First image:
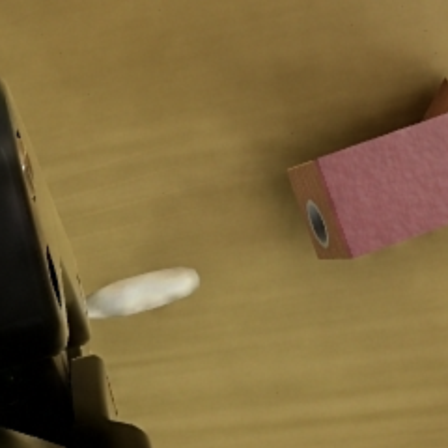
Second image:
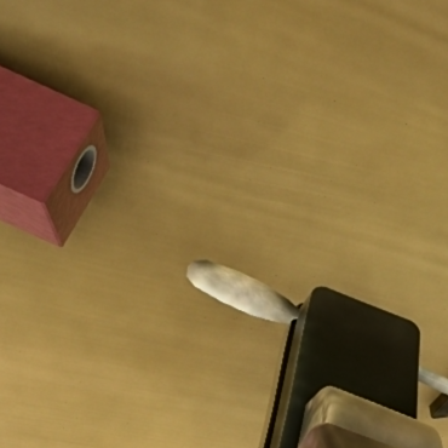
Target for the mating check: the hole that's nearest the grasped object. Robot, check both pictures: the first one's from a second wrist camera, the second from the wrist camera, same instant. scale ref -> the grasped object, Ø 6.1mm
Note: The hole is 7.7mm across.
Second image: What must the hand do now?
Swing the grasped object's tail end 4° to the near side, pivoting on its leading end. Shift the grasped object 8.4 mm toward the top of the picture and 5.0 mm to the far side. Then push it straight in.
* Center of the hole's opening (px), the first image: (317, 223)
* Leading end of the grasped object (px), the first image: (199, 276)
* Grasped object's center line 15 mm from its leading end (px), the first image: (116, 299)
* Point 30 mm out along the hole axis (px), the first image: (165, 277)
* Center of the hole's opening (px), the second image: (84, 169)
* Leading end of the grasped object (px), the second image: (187, 266)
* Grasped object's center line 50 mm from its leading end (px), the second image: (433, 380)
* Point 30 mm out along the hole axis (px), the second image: (231, 236)
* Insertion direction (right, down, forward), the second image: [-0.91, -0.41, -0.02]
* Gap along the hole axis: 25.5 mm
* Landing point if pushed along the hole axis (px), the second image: (57, 208)
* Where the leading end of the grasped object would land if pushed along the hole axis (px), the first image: (334, 228)
